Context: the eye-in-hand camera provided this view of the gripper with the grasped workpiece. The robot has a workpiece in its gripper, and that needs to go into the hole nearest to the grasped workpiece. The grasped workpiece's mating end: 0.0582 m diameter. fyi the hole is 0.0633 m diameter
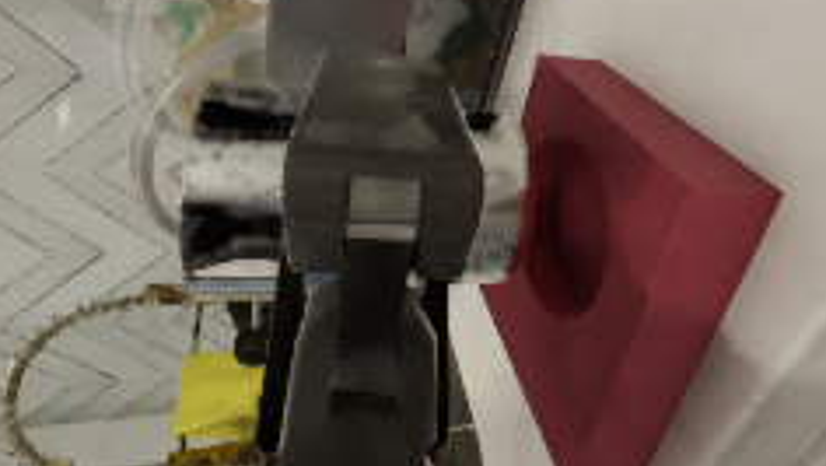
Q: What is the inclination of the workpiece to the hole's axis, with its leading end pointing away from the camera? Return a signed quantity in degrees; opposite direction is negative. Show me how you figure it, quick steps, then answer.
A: If it were straight, the workpiece would be seen about 66° from end-on
It's seen about 73° from end-on
Its rear end leans 73 - 66 = 7° further from the camera, so its leading end points nearer to the camera
Answer: -7
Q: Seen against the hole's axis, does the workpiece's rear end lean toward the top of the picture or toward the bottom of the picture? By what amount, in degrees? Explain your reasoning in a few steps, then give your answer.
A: Leading end at (512, 197)
50 mm back along its center line: (366, 192)
If it were straight, that would be at (368, 195)
The difference has a component of 3.5 px toward the top of the picture
At about 3.12 px/mm, that's 3.5 / 3.12 = 1.1 mm
Its rear end leans asin(1.1 / 50) = 1° that way, so its leading end points toward the bottom of the picture
Answer: 1 degree up
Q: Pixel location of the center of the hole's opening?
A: (556, 224)
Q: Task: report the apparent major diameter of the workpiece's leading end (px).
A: 154
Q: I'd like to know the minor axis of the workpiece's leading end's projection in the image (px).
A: 45
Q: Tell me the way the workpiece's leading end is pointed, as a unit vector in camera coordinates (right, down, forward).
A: [0.98, 0.06, 0.20]
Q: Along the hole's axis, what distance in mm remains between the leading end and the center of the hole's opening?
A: 15.6 mm
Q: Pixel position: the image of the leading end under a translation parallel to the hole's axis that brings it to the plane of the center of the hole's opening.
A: (552, 198)
